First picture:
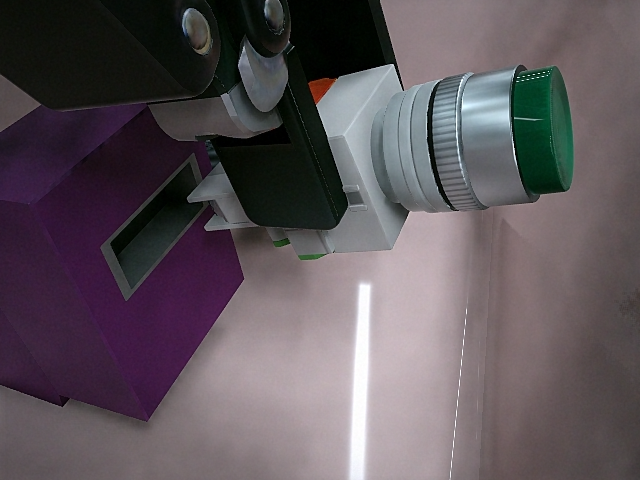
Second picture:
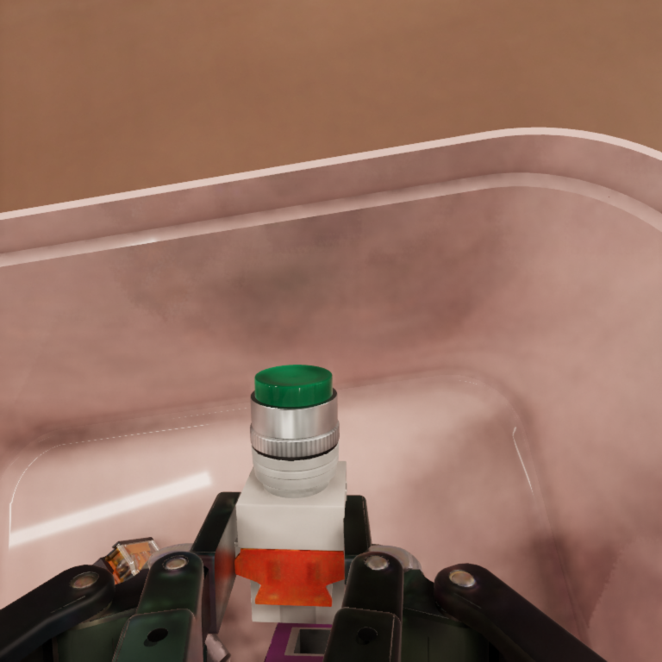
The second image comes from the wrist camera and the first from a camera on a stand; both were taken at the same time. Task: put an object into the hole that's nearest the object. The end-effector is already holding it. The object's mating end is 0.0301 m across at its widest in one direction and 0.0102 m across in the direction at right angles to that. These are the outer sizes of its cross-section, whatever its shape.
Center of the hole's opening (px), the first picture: (161, 222)
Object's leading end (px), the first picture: (226, 180)
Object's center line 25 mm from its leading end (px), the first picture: (306, 168)
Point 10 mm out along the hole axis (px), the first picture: (195, 227)
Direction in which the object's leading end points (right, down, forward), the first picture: [-0.84, 0.06, 0.54]
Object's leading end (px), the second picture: (300, 611)
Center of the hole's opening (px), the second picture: (347, 641)
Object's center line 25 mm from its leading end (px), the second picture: (298, 544)
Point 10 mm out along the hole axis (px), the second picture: (347, 611)
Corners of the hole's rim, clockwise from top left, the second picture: (299, 629), (397, 631), (400, 656), (293, 653)
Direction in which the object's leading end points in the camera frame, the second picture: [0.01, 0.98, 0.20]
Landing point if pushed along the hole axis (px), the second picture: (300, 647)
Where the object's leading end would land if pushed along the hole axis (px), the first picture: (189, 176)
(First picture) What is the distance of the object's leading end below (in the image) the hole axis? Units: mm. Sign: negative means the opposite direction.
-12.9
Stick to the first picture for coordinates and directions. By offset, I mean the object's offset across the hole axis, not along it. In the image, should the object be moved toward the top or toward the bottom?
Bottom
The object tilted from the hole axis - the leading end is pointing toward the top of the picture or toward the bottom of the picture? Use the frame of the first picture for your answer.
Down
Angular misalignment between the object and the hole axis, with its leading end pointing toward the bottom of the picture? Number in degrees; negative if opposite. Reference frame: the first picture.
+11
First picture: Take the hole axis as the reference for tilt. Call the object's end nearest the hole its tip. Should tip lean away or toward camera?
toward
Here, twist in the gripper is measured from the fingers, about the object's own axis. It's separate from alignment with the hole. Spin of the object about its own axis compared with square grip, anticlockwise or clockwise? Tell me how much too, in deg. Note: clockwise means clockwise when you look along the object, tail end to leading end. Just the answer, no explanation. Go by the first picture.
Clockwise, 3 degrees
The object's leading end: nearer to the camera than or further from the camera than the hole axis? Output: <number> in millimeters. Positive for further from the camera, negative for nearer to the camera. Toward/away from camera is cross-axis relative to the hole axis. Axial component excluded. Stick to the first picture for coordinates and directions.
+9.4
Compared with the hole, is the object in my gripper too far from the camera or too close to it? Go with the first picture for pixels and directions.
It's too far from the camera.
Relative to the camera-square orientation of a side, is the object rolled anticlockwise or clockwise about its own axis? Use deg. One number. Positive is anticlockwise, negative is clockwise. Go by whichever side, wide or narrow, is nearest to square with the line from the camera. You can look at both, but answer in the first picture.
+29
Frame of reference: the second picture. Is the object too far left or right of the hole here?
left
